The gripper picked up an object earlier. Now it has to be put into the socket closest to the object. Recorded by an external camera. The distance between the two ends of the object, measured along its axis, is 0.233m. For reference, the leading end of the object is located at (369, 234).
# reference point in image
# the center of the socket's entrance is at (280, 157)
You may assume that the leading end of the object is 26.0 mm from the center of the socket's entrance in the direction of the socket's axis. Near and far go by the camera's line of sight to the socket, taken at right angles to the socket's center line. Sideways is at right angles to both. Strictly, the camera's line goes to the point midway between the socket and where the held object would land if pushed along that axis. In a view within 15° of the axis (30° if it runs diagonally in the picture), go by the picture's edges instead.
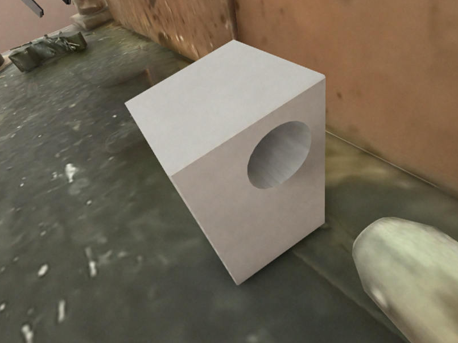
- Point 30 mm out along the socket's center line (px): (388, 244)
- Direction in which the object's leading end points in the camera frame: [-0.39, -0.50, 0.77]
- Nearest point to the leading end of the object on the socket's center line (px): (369, 228)
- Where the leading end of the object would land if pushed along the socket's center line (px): (283, 163)

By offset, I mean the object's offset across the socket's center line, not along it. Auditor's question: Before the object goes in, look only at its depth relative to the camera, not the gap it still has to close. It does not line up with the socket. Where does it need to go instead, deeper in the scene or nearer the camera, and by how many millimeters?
Nearer the camera, 3.4 mm

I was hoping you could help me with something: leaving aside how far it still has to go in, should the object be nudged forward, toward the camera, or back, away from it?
forward

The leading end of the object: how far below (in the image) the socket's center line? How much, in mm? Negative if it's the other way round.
0.9

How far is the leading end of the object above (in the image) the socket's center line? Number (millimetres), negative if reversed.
-0.9
